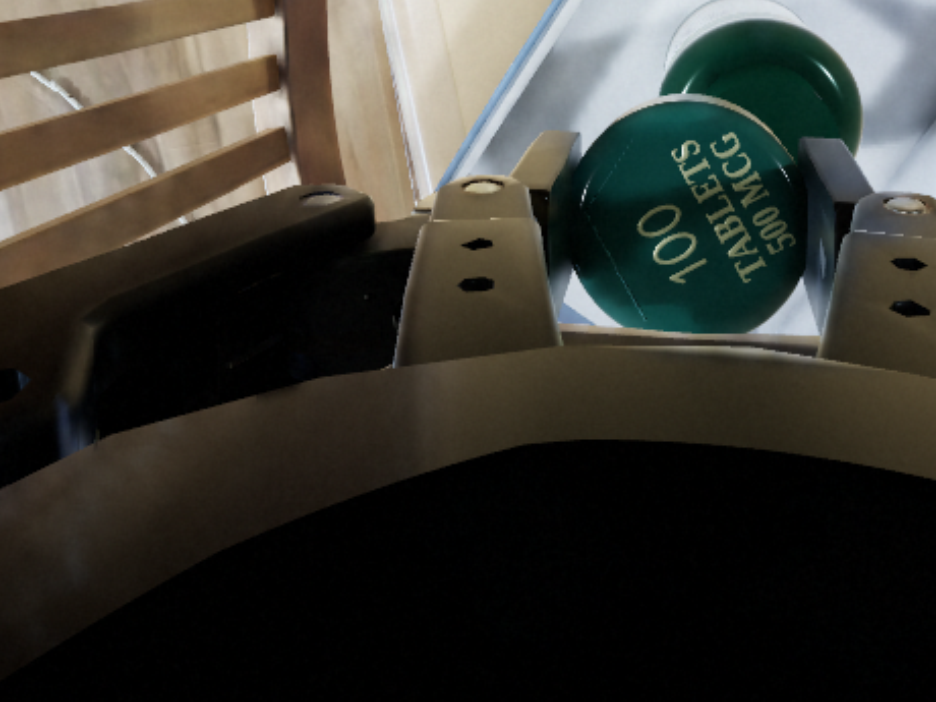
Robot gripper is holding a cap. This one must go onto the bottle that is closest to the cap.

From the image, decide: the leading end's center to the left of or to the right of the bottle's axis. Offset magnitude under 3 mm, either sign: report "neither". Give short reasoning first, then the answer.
Leading end at (687, 203), bottle at (767, 147)
Gap along the axis ≈ 34.7 mm
Pushed straight on, it lands at (688, 152)
Its miss has a component of 79.2 px left
Scale that way ≈ 4.63 px/mm
Offset = 79.2 / 4.63 = 17.1 mm
Answer: Left

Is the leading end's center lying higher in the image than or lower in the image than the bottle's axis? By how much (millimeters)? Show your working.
Leading end at (687, 203), bottle at (767, 147)
Gap along the axis ≈ 34.7 mm
Pushed straight on, it lands at (688, 152)
Its miss has a component of 6.8 px toward the bottom of the picture
Scale that way ≈ 4.48 px/mm
Offset = 6.8 / 4.48 = 1.5 mm
Answer: 1.5 mm lower

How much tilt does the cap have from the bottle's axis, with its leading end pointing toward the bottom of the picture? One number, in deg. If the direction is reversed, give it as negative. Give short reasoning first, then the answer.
Leading end at (687, 203)
10 mm back along its center line: (686, 215)
If it were straight, that would be at (687, 222)
The difference has a component of 6.2 px toward the top of the picture
At about 5.75 px/mm, that's 6.2 / 5.75 = 1.1 mm
Its tail end leans asin(1.1 / 10) = 6° that way, so its leading end points toward the bottom of the picture
Answer: 6

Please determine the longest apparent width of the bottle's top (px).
145

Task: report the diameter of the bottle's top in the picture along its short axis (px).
139

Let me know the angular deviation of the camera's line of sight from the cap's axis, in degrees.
12
